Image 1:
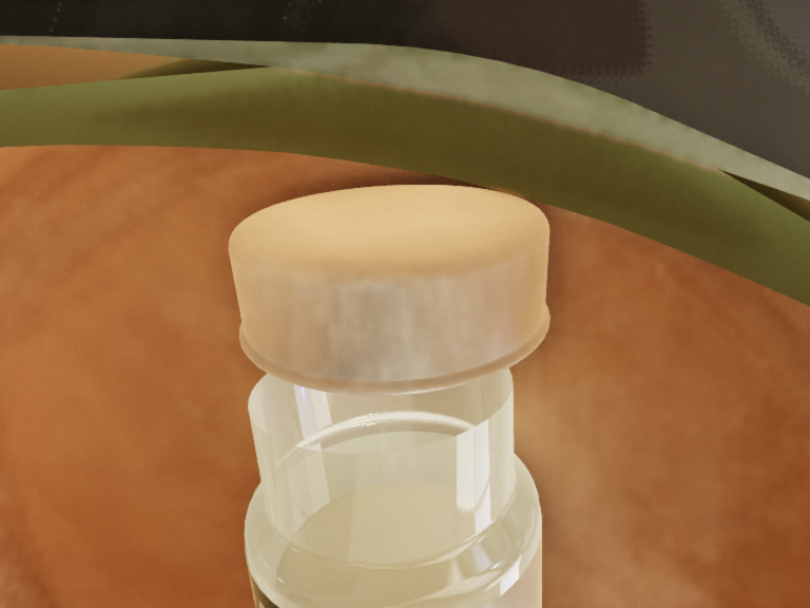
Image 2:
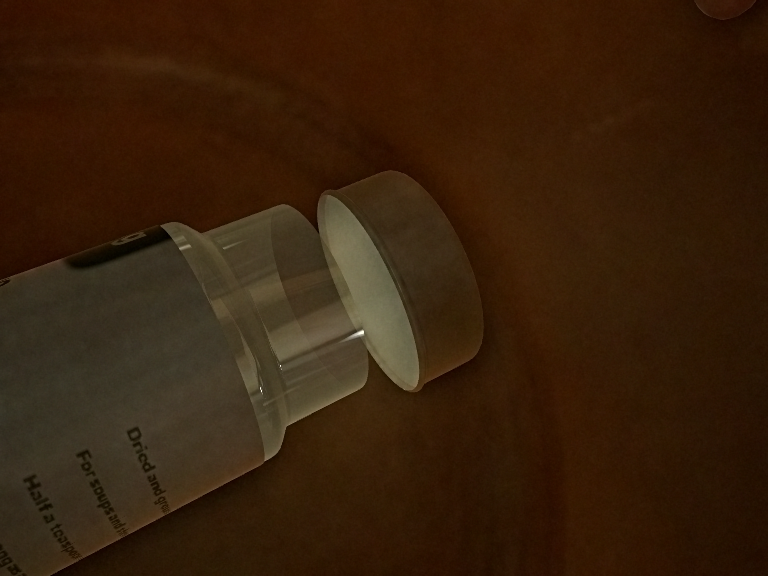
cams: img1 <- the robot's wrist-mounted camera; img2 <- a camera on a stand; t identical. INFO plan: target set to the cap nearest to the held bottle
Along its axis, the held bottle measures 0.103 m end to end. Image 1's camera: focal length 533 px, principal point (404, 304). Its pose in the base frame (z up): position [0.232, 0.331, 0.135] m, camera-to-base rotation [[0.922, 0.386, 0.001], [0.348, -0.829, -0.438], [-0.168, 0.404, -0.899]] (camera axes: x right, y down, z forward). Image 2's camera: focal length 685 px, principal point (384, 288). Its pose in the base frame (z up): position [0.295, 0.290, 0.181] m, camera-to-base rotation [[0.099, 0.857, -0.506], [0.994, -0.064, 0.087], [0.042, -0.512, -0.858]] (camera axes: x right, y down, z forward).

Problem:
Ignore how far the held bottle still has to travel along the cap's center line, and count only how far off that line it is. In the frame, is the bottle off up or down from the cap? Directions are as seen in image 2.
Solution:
up
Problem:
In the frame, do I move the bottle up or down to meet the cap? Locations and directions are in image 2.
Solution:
down
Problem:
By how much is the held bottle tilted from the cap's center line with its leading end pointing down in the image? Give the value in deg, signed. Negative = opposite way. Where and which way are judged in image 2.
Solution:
+1
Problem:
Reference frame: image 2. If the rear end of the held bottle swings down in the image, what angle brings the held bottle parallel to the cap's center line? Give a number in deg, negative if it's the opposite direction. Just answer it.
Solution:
+1
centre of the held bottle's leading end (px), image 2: (316, 298)
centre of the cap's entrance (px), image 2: (366, 293)
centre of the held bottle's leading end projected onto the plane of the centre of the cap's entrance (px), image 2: (361, 278)
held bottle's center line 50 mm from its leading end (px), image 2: (26, 425)
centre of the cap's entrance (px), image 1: (394, 312)
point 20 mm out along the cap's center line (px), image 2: (266, 339)
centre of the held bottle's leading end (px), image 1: (381, 380)
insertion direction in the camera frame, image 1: [-0.05, -0.92, -0.40]
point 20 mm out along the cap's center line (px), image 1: (402, 433)
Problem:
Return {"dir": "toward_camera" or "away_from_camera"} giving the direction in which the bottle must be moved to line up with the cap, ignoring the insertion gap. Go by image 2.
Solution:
{"dir": "away_from_camera"}
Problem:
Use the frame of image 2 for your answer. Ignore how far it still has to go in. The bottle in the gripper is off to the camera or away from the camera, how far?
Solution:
To the camera, 1.3 mm.
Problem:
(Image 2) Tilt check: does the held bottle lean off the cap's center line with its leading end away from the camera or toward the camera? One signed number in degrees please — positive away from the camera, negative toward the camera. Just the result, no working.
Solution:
+6
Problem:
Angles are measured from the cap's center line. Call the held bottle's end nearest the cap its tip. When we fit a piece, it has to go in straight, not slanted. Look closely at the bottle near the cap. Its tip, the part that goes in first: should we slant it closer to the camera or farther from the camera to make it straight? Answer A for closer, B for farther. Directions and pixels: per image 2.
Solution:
A
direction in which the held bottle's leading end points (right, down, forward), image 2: [0.84, -0.38, 0.39]
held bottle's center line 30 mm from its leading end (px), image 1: (397, 556)
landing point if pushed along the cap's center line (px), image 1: (376, 320)
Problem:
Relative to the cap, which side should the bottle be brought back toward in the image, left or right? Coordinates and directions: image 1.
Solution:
Right
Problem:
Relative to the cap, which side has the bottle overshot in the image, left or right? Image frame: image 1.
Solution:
Left
